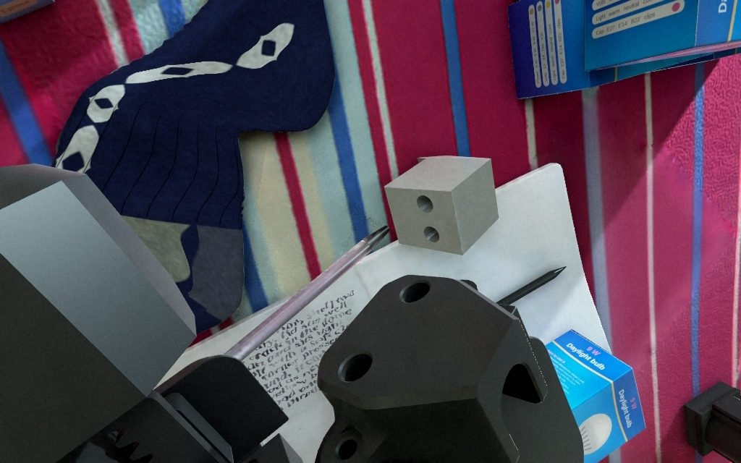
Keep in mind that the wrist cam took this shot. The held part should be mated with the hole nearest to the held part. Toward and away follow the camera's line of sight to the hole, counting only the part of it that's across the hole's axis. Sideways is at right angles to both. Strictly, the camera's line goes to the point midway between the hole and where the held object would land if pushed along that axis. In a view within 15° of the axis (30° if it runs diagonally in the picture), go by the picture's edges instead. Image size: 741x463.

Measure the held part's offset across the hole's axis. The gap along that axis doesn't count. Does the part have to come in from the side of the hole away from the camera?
No

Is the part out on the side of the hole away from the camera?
No

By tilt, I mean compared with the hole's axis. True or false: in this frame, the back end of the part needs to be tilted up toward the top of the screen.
True

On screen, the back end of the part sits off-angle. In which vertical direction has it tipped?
Down

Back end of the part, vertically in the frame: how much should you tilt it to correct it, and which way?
2°, up

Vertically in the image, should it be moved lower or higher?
Lower

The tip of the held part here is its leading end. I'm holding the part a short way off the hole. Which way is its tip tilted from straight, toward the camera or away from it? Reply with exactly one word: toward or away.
toward

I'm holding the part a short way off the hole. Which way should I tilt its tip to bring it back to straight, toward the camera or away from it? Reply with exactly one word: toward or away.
away
